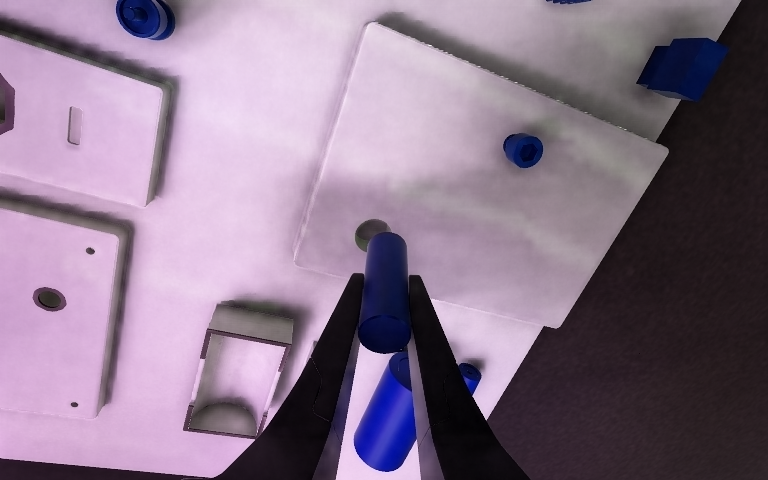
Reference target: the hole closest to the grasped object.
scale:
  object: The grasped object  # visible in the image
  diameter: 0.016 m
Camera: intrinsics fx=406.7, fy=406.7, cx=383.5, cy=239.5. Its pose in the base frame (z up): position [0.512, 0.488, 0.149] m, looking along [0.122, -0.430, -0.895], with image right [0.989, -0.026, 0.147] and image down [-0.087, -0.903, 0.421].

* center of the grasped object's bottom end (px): (387, 248)
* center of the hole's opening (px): (373, 236)
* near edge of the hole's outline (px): (368, 220)
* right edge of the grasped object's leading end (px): (406, 244)
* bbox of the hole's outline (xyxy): [355, 219, 391, 253]
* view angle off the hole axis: 26 degrees
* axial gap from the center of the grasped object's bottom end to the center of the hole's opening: 21 mm
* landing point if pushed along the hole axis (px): (379, 227)
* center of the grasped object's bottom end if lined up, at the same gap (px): (380, 258)
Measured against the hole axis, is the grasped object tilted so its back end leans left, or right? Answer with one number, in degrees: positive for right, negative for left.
-11
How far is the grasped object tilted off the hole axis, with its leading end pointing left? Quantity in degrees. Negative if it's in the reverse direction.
-11
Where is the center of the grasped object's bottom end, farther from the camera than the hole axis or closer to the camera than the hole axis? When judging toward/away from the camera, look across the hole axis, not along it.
closer
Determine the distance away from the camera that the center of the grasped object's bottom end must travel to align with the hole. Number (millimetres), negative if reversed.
+3
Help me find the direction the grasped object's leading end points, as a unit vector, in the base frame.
[0.17, 0.10, -0.98]
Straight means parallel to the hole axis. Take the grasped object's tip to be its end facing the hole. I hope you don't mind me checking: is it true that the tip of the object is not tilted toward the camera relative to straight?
No
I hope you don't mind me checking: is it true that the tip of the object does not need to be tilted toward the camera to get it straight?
Yes
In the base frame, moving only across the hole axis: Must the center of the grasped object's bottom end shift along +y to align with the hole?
no
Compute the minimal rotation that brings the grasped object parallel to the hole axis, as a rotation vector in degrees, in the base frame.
[-6, 10, 0]
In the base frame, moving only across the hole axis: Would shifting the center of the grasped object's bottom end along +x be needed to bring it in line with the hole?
no
